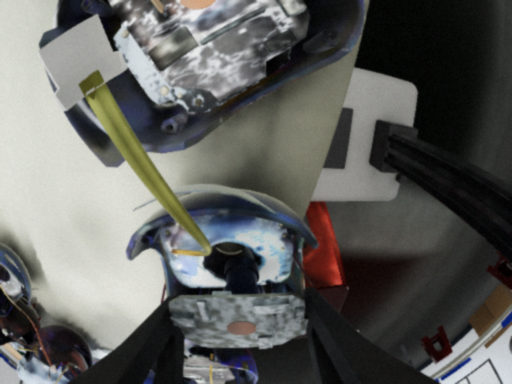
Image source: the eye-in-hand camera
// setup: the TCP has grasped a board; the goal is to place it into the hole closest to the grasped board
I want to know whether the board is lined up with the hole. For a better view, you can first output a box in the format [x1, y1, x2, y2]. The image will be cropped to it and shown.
[170, 240, 300, 370]
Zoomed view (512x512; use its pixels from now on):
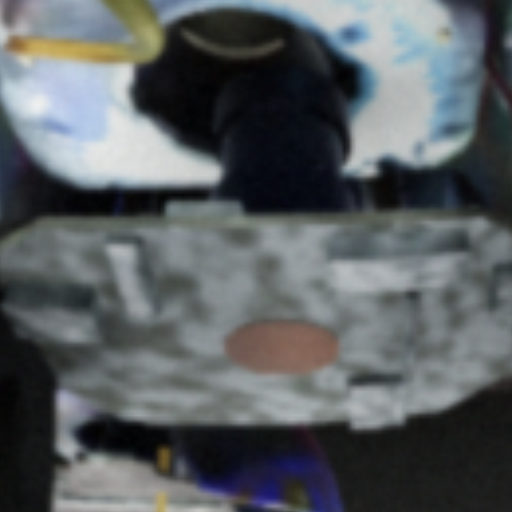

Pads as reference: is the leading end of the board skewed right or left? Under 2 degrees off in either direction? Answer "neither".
neither

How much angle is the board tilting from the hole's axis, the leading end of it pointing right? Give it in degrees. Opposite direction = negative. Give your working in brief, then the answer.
Leading end at (282, 110)
30 mm back along its center line: (281, 319)
If it were straight, that would be at (286, 321)
The difference has a component of 5.3 px left
At about 10.32 px/mm, that's 5.3 / 10.32 = 0.5 mm
Its tail end leans asin(0.5 / 30) = 1° that way, so its leading end points right
Answer: +1

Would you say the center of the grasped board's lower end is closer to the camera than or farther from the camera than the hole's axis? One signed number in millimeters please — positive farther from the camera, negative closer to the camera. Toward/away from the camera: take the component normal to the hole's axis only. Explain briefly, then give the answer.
Leading end at (282, 110), hole at (233, 85)
Gap along the axis ≈ 0.3 mm
Pushed straight in, it lands at (282, 109)
Its miss has a component of 22.2 px farther from the camera
Scale that way ≈ 5.84 px/mm
Offset = 22.2 / 5.84 = 3.8 mm
Answer: +3.8
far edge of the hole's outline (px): (234, 152)
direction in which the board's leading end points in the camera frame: [-0.04, -0.43, 0.90]
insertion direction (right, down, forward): [-0.06, -0.44, 0.90]
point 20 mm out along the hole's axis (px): (227, 217)
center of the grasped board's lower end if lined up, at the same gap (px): (233, 87)
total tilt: 1 degree
